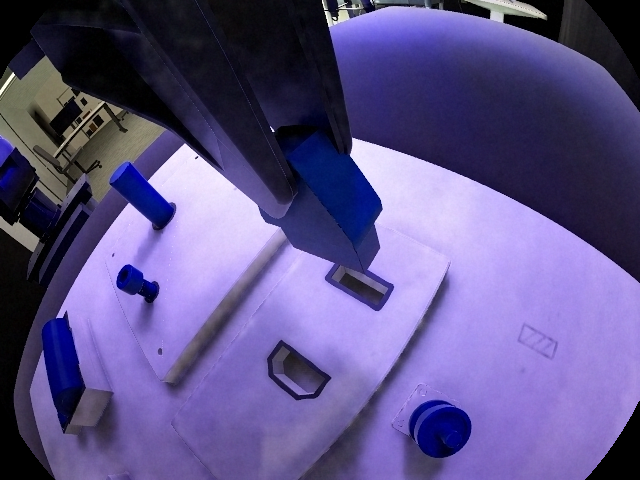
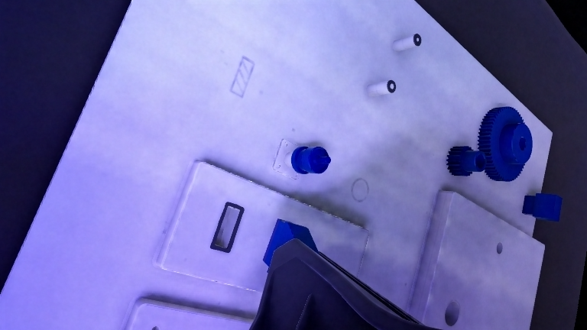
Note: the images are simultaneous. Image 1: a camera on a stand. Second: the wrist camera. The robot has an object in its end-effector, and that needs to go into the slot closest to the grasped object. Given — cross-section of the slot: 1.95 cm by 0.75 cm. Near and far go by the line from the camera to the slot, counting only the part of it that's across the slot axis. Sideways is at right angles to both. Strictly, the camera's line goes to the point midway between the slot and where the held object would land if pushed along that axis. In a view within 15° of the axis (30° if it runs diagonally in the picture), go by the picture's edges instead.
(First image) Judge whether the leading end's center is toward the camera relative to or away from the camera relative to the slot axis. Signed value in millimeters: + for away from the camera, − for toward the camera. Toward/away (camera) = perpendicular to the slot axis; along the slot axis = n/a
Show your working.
The first image: leading end at (334, 247), slot at (359, 282)
The second image: leading end at (277, 241), slot at (227, 227)
Let g be the gap along the axis, d the offset away from the first image's camera, and s the offset to the right in the first image
s ≈ -3.6 mm
In the first image it looks 8.3 mm out along the axis: 0.35 g + 0.93 d + 0.06 s = 8.3
In the second image it looks 20.9 mm out along the axis: 0.46 g - 0.59 d - 0.66 s = 20.9
Solving: g = 35.1 mm, d = -4.0 mm
Answer: -4.0

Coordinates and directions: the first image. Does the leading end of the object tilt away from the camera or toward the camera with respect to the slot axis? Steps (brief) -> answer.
If it were straight, the object would be seen about 30° from end-on
It's seen about 43° from end-on
Its back end leans 43 - 30 = 13° away from the camera, so its leading end points toward the camera
Answer: Toward

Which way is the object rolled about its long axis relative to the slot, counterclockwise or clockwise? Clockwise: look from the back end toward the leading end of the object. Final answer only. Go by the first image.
Counterclockwise

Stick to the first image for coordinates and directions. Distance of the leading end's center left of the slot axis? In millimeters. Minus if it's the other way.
3.6

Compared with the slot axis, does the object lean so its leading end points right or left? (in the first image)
Right
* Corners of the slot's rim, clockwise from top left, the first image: (342, 261), (389, 287), (377, 306), (330, 277)
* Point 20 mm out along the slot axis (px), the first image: (353, 256)
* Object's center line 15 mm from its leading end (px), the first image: (308, 192)
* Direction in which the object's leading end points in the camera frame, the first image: [0.32, 0.64, 0.70]
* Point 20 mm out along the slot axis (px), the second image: (248, 233)
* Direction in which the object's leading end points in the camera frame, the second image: [-0.43, -0.17, 0.89]
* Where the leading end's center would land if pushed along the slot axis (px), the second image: (238, 229)
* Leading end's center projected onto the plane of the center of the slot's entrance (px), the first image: (351, 296)

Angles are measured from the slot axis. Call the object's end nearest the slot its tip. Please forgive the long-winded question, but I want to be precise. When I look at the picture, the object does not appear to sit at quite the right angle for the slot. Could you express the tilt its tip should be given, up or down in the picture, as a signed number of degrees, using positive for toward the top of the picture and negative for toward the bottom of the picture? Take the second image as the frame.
-12°

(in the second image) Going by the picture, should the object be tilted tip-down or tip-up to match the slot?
tip-down

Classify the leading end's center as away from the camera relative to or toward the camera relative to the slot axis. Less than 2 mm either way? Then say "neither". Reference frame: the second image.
Away

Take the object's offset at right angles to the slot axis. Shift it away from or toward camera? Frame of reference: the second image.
Toward
